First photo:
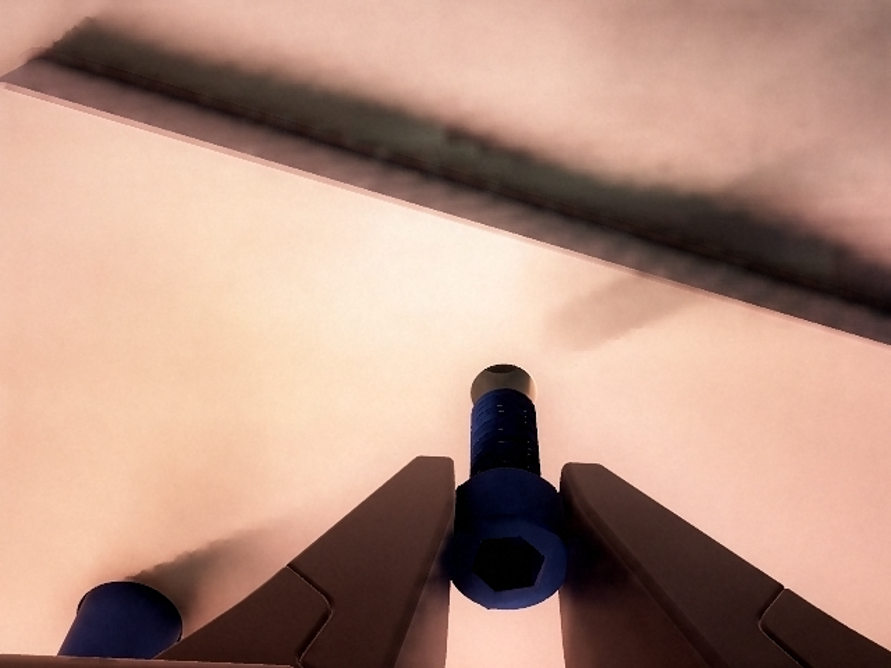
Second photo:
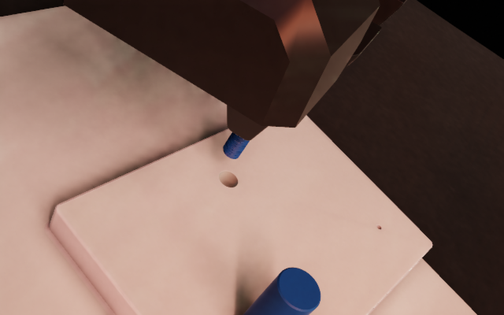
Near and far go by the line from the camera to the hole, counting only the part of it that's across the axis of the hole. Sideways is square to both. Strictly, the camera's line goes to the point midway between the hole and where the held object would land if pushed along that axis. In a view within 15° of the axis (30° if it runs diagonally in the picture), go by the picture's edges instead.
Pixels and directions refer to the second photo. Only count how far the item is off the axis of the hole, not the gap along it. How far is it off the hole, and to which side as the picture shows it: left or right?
5.4 mm to the left

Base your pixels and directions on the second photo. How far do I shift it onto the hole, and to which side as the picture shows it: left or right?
5.4 mm to the right
